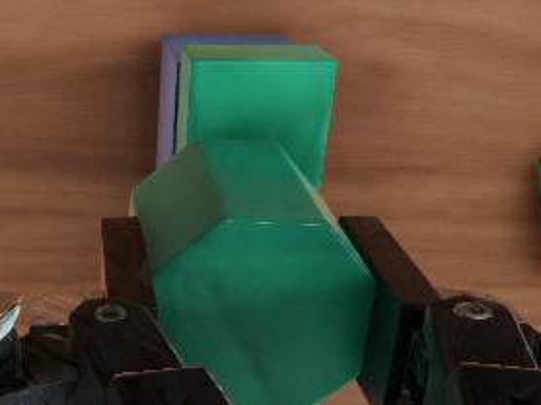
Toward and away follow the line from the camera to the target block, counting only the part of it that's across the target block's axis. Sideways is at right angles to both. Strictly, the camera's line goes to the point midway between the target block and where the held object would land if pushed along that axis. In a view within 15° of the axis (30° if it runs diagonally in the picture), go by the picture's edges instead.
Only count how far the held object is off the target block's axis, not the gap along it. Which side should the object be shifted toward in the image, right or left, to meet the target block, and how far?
Right, 6.8 mm

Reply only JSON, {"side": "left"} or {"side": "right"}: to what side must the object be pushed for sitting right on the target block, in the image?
{"side": "right"}
